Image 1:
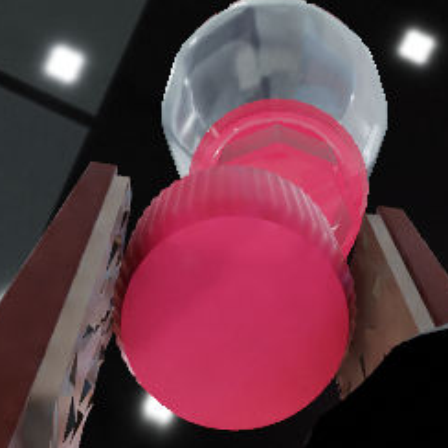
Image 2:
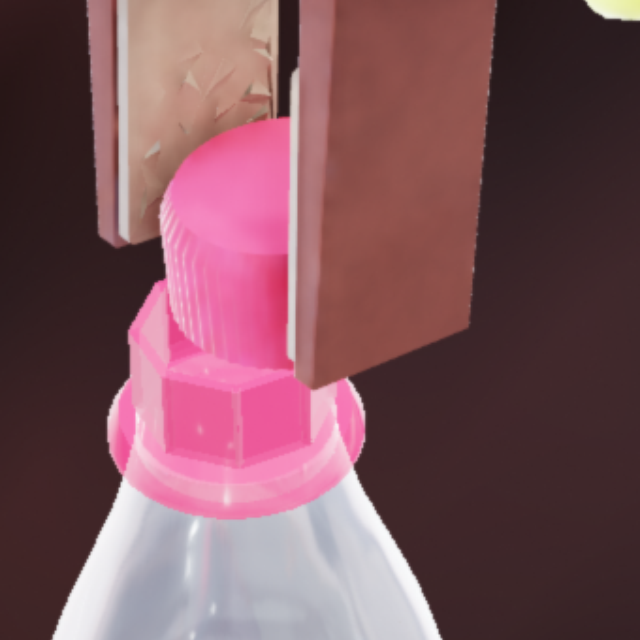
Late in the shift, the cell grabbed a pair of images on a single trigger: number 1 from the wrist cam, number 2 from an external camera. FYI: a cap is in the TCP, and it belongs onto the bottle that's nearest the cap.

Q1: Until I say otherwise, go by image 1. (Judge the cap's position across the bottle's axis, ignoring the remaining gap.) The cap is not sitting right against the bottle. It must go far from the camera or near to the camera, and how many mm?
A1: Near to the camera, by 5 mm.
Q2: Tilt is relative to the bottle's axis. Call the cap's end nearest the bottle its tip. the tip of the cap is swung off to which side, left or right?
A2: left
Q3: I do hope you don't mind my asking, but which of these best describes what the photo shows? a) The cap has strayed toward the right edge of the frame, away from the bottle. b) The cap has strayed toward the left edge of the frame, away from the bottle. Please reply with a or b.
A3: b
